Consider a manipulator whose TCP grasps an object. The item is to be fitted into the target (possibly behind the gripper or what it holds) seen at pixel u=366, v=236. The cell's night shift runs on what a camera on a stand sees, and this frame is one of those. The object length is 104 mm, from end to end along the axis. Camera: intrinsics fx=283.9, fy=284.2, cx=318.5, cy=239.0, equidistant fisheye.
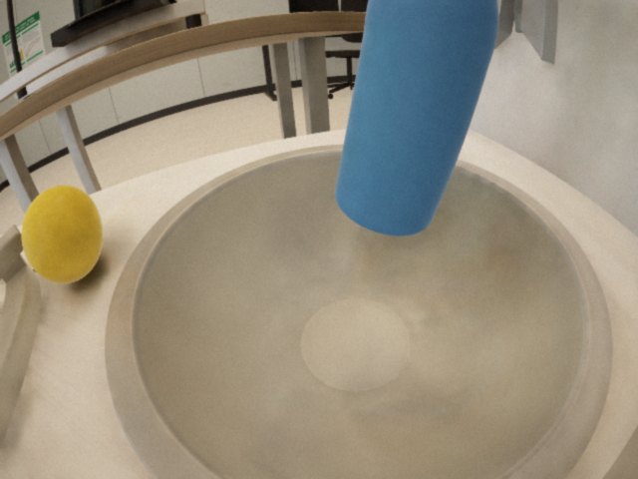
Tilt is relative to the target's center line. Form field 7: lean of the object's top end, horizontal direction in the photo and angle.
Right, 11°
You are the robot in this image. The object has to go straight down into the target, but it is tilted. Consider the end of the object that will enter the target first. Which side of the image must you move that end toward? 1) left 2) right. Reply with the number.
2
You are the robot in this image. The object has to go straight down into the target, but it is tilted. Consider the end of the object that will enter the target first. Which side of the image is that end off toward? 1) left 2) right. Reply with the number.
1
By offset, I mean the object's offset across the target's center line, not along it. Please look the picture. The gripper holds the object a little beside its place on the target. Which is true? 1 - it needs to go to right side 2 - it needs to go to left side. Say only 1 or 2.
2
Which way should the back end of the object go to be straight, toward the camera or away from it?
Away from the camera, by 3°.
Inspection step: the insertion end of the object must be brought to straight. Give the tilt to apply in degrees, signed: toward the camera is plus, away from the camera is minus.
3°
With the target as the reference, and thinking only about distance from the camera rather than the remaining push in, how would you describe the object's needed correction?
Closer to the camera
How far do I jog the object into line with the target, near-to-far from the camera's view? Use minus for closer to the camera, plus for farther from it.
-13.0 mm
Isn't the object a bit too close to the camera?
No
